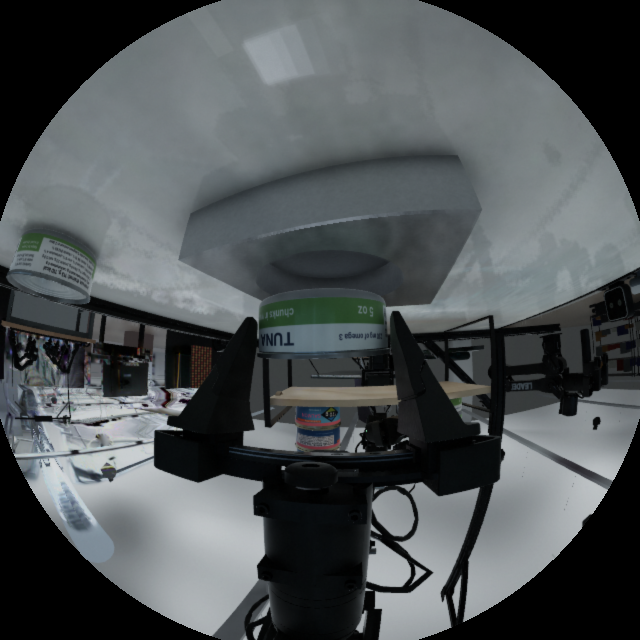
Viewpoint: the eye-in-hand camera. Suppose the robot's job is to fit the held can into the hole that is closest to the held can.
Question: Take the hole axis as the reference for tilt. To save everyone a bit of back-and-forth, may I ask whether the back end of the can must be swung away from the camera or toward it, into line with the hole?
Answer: Toward

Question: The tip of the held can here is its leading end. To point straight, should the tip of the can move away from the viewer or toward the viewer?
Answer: away

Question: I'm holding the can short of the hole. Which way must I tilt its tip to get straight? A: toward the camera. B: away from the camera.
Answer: B

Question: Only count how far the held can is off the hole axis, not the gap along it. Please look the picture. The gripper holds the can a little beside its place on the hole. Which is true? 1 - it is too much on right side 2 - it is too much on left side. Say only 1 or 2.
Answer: 2

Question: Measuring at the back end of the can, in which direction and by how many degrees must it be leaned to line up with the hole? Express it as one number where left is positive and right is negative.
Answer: +2°

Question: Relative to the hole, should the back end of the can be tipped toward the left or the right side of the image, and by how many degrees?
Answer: Toward the left side, 2 degrees

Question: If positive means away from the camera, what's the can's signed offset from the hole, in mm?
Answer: +21.0 mm

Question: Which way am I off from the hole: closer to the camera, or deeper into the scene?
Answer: Deeper into the scene.
